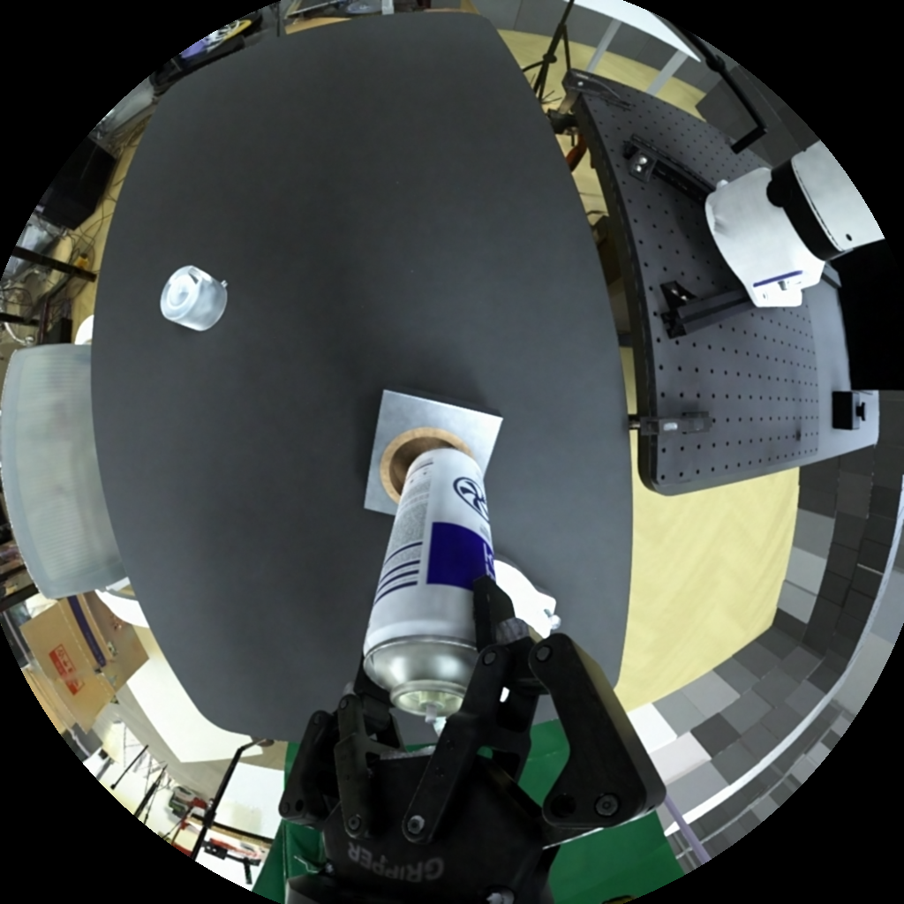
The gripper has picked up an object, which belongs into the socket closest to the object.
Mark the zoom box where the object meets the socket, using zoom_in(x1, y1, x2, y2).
zoom_in(230, 340, 590, 700)
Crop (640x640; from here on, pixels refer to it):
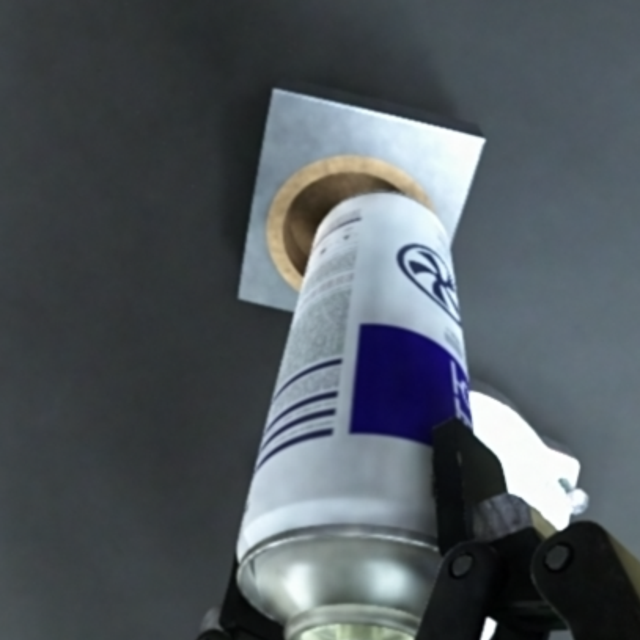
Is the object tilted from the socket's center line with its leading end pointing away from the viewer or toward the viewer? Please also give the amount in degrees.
1° toward
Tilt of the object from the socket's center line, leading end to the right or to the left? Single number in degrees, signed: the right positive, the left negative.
0
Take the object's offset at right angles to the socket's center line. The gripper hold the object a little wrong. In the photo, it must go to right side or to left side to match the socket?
Left side
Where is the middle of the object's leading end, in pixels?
(381, 249)
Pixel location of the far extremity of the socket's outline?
(346, 297)
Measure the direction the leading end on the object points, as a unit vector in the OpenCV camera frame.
[0.01, -0.41, 0.91]
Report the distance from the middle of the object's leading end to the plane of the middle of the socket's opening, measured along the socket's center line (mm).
3.5
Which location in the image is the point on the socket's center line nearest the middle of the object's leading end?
(351, 241)
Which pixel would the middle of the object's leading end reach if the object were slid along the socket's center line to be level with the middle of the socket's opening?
(382, 245)
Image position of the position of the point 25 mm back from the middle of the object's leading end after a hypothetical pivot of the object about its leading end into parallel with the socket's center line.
(380, 276)
